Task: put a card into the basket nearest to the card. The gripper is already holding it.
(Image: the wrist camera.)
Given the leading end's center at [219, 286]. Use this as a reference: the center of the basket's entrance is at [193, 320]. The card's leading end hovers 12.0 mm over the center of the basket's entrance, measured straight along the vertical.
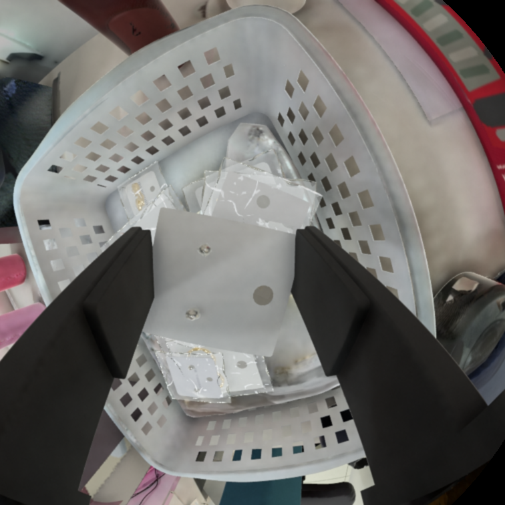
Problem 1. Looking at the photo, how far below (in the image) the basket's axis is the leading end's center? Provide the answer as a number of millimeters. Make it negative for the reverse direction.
-19.2
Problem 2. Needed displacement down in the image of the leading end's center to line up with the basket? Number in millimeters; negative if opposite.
19.2
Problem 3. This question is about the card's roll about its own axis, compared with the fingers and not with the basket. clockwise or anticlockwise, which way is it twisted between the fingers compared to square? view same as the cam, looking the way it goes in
clockwise
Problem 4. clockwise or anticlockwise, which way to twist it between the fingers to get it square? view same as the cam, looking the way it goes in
anticlockwise
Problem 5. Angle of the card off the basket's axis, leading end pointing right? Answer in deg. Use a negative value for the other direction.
-13
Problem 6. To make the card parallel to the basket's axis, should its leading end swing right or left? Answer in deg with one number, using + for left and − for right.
-13
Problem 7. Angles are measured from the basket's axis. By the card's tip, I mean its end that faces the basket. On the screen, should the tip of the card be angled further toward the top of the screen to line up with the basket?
Yes
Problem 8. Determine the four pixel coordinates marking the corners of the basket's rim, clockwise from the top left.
[18, 189], [265, 11], [413, 427], [161, 468]
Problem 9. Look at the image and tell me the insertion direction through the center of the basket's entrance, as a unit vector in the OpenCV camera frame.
[0.26, -0.16, 0.95]
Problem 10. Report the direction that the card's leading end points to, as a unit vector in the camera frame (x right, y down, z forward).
[0.03, -0.08, 1.00]
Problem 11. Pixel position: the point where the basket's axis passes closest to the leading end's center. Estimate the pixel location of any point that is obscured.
[183, 333]
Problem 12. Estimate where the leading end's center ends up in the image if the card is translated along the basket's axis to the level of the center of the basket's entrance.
[226, 277]
